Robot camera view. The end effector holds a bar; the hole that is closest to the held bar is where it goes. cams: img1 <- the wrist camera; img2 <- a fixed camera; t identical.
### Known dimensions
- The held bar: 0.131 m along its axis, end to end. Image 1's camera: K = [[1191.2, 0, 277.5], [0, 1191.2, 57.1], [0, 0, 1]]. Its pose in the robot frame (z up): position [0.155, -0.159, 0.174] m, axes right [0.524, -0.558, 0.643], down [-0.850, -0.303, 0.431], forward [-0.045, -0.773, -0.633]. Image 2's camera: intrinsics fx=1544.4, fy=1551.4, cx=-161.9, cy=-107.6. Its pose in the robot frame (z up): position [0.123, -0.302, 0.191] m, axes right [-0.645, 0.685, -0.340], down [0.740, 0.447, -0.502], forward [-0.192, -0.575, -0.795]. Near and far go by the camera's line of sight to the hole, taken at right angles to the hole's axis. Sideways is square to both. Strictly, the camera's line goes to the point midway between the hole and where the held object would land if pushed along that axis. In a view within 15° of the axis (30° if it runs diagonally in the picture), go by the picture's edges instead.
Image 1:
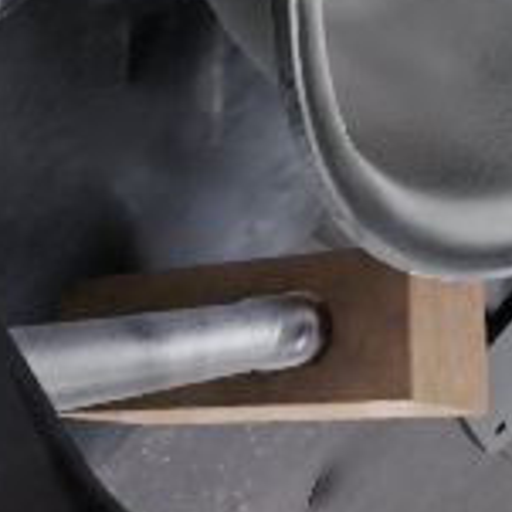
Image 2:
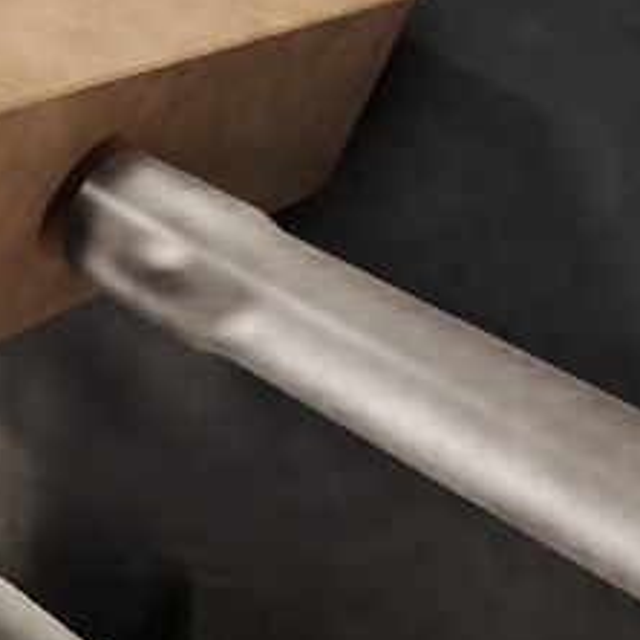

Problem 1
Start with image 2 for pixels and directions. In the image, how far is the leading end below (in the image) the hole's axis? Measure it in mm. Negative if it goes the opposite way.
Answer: 0
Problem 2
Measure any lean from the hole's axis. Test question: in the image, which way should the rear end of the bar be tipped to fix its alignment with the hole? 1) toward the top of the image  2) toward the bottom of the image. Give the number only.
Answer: 2
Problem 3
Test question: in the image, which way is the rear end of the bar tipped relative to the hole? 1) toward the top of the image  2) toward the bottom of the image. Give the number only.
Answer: 1
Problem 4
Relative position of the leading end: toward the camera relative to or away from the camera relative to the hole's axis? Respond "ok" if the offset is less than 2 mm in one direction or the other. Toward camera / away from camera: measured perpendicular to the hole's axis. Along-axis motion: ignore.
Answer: ok
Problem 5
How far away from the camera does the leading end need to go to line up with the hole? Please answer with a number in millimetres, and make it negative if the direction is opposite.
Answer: 1
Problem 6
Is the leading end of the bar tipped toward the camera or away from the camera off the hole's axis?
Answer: Away
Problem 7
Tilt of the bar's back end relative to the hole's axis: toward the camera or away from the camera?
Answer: Toward
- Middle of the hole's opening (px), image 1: x=298, y=327
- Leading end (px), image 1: x=291, y=327
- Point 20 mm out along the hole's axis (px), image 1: x=238, y=313
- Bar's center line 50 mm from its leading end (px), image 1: x=151, y=347
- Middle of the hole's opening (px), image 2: x=89, y=202
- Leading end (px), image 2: x=113, y=218
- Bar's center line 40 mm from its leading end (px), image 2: x=528, y=446
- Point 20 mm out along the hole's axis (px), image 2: x=268, y=332
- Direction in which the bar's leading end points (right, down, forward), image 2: [-0.64, -0.27, 0.71]
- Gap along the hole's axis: 3 mm
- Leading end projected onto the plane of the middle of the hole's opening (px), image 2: x=88, y=199
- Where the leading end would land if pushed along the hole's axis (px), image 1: x=300, y=329
